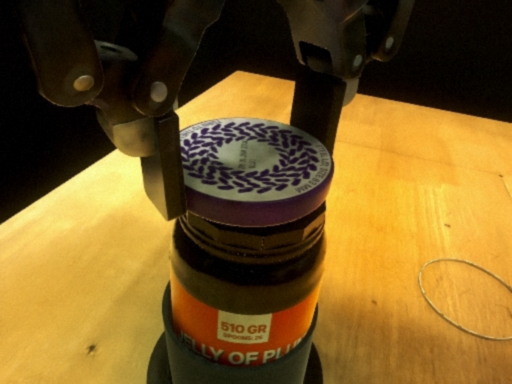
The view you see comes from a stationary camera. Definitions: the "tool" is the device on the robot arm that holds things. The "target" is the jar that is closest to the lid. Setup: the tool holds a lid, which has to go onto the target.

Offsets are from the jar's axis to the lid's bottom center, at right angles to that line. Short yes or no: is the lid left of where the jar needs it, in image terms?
Yes
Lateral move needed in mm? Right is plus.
3 mm
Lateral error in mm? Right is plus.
-3 mm
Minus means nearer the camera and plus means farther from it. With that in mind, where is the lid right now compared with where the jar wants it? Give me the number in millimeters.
+1 mm
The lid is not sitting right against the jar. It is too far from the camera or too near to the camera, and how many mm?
Too far from the camera, by 1 mm.
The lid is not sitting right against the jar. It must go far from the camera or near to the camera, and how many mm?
Near to the camera, by 1 mm.
